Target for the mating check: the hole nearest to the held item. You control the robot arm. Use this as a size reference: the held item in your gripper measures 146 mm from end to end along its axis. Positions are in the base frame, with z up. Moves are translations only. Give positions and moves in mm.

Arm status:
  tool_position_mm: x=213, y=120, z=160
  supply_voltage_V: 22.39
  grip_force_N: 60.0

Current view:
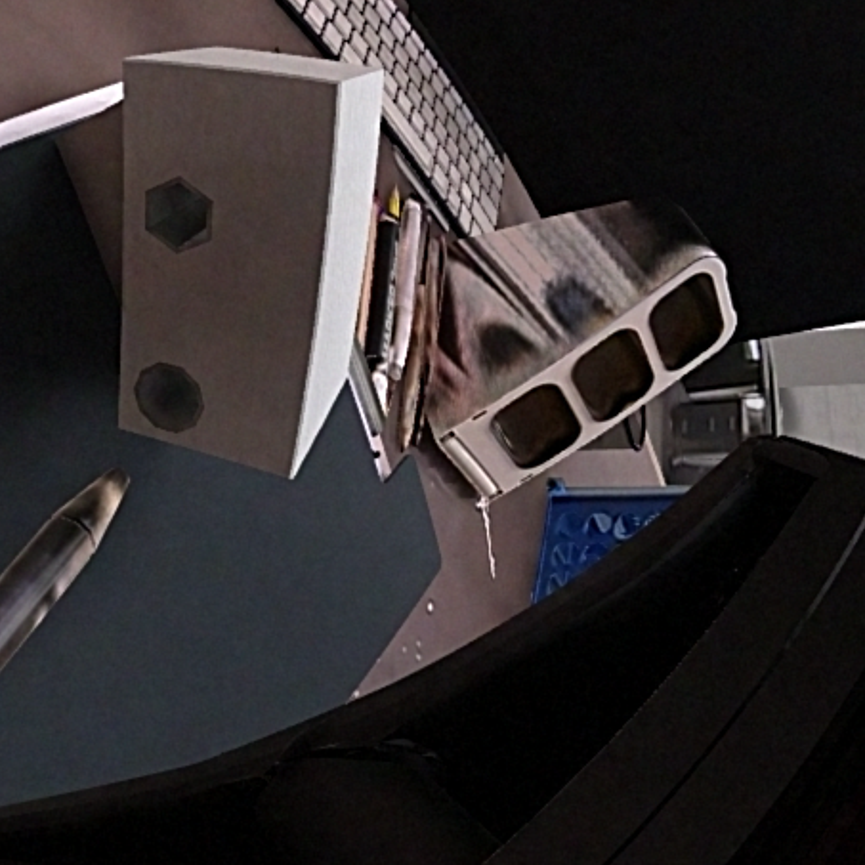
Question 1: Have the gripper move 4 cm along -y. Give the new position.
x=213, y=80, z=160
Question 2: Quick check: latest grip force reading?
60.0 N
